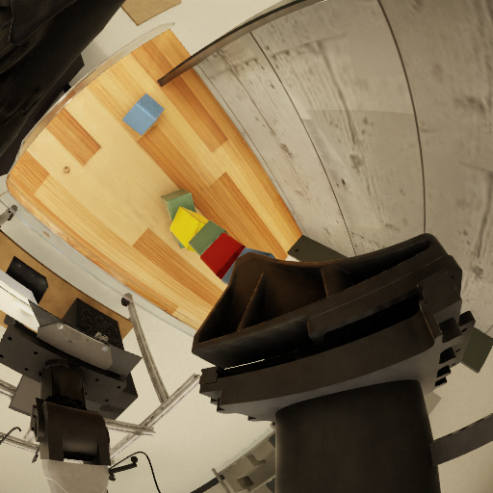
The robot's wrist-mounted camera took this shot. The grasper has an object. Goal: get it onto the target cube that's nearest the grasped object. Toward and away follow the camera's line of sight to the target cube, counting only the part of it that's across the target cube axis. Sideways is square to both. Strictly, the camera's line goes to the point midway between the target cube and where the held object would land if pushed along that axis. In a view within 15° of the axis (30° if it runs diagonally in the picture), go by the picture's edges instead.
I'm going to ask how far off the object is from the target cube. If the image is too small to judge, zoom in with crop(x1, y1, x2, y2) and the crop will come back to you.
crop(200, 220, 300, 320)
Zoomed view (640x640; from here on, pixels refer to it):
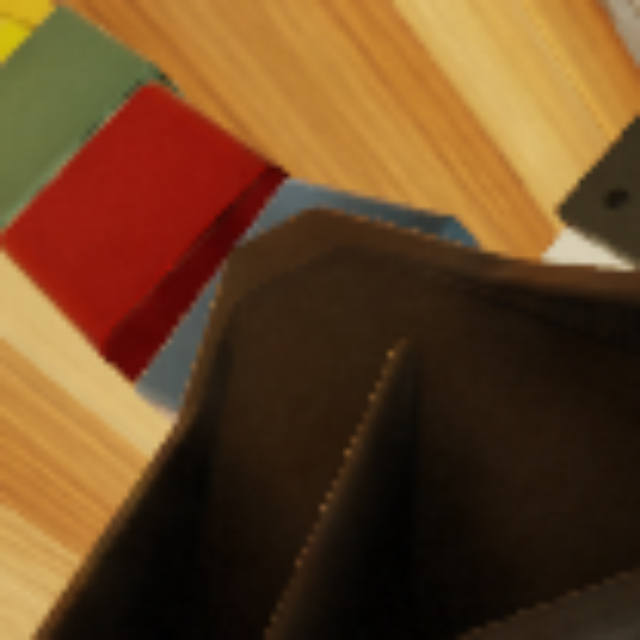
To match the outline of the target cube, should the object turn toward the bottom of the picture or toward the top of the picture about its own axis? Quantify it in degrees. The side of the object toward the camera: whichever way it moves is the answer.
up, 1 degree
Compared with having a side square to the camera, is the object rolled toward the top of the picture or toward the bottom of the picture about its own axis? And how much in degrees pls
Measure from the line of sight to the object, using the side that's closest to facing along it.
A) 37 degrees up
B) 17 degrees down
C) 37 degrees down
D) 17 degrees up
D
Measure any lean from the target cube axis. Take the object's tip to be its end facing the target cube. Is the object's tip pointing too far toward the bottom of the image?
Yes
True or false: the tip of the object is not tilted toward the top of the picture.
True
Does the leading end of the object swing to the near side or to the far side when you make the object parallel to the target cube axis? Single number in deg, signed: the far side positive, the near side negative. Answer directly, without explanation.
-9
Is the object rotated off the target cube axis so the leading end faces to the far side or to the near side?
far side
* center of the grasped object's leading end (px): (288, 353)
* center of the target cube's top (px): (253, 324)
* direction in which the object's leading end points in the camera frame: [-0.56, -0.13, 0.82]
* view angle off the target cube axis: 43 degrees
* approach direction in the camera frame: [-0.53, -0.37, 0.76]
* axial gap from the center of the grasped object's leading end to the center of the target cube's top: 7.4 mm
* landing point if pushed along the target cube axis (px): (254, 324)
